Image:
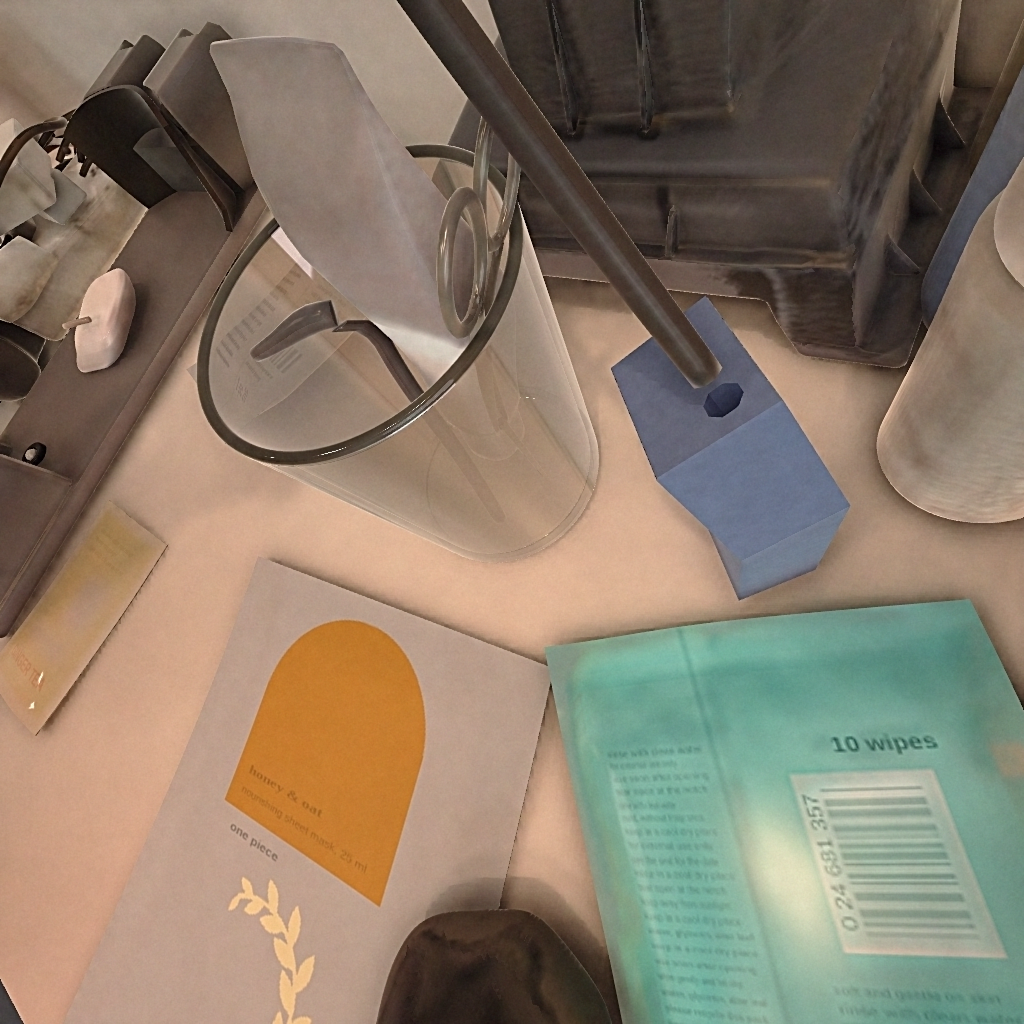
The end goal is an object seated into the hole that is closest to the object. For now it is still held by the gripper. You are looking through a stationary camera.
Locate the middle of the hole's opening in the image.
[722, 400]
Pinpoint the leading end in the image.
[706, 375]
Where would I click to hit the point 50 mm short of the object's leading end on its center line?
[482, 60]
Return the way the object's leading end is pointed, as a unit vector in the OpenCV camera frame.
[0.67, 0.58, 0.46]
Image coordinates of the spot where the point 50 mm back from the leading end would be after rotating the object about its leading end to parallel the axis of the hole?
[479, 74]
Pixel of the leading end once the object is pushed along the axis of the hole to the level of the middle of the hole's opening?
[728, 405]
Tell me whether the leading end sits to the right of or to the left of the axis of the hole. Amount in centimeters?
Right, 0.02 cm
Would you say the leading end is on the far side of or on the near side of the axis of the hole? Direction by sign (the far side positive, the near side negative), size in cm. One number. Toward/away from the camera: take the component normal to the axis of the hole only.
-0.17
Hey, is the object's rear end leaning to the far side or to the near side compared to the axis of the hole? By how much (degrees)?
Far side, 12°
